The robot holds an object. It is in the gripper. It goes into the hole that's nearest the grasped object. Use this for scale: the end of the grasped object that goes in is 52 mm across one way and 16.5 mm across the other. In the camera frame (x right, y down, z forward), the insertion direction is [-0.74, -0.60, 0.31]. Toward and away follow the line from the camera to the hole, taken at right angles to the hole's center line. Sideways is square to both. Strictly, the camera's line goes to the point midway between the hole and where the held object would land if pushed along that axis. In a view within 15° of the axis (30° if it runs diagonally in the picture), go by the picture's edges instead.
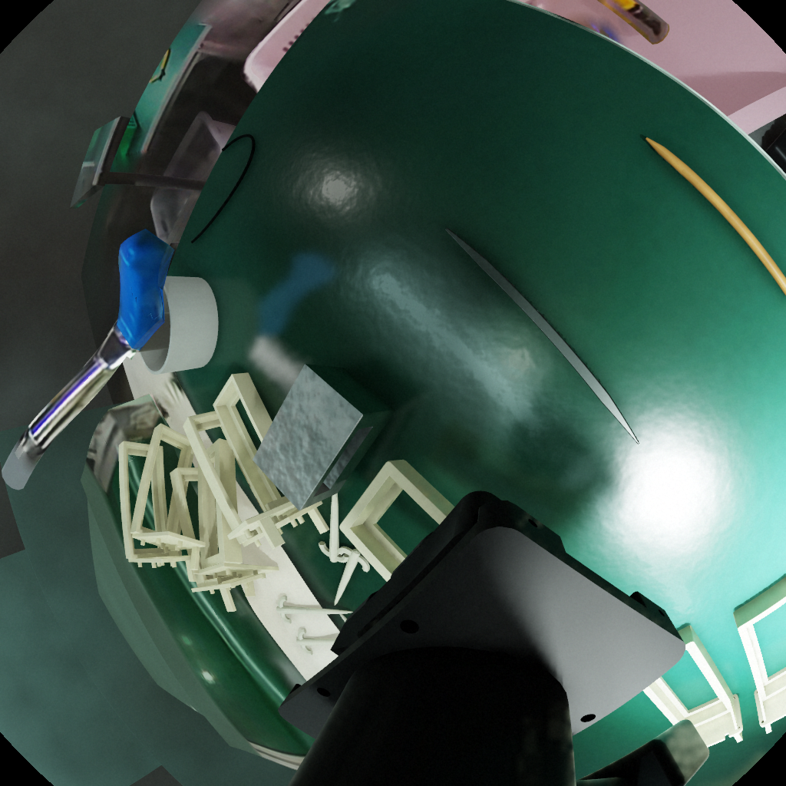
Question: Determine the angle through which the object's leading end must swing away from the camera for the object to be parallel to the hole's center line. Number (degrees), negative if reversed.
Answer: -10
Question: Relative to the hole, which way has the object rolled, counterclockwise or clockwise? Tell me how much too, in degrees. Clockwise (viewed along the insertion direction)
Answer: clockwise, 1°
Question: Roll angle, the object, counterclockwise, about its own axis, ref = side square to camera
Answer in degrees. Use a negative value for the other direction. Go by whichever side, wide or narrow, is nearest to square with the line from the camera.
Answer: 30
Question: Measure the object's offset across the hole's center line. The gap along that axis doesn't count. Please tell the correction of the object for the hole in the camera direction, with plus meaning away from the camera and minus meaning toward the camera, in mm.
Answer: +9.5 mm
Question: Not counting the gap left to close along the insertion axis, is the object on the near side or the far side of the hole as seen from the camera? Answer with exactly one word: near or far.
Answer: near
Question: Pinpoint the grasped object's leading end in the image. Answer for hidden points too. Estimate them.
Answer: [370, 493]
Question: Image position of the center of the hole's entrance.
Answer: [342, 462]
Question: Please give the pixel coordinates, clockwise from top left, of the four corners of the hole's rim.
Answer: [358, 429], [373, 426], [329, 489], [313, 497]
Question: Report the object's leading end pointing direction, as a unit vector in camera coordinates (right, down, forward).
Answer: [-0.67, -0.58, 0.47]
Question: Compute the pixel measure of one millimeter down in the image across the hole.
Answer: 1.7
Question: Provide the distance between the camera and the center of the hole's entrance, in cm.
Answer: 21.6 cm
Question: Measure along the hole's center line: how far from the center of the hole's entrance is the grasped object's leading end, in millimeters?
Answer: 26.7 mm
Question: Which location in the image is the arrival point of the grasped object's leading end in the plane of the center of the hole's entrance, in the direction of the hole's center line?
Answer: [336, 462]
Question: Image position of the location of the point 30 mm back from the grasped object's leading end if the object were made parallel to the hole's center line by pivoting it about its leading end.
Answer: [410, 529]
